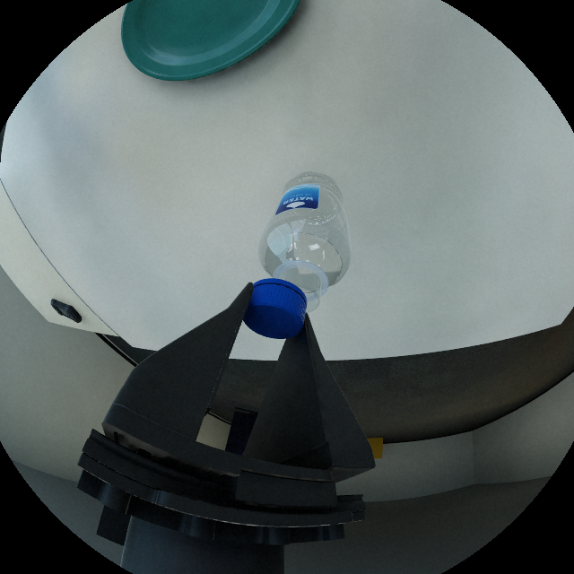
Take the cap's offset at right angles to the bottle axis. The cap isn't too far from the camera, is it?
No, it isn't.
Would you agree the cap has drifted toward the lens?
Yes
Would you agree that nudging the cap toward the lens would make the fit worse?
Yes
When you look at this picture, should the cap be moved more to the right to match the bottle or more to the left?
right
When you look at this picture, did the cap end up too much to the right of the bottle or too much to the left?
left
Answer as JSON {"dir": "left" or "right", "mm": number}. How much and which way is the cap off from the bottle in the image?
{"dir": "left", "mm": 10.2}
